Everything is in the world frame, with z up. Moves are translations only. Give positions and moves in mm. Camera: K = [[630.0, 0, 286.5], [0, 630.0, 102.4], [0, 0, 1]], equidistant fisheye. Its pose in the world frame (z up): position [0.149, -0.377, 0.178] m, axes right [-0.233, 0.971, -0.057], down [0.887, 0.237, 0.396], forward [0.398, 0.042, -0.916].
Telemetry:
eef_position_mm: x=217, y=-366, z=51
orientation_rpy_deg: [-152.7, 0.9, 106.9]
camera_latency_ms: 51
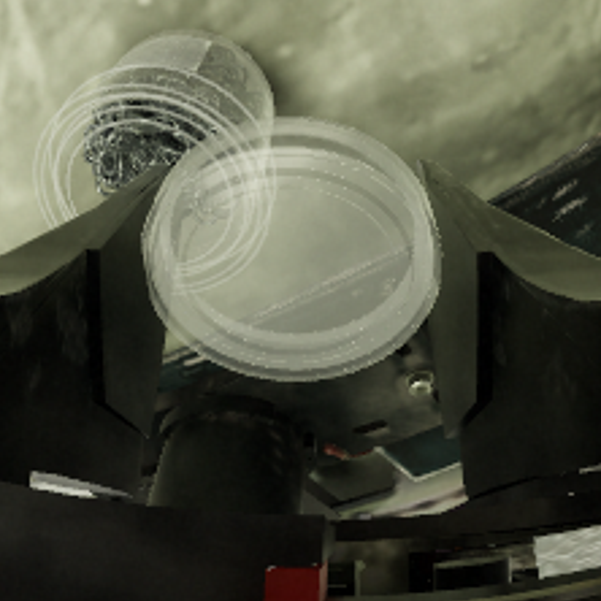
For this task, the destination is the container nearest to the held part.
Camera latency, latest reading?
51 ms
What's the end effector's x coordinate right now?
217 mm
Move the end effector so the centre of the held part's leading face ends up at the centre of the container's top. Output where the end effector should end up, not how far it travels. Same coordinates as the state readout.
x=227, y=-400, z=34
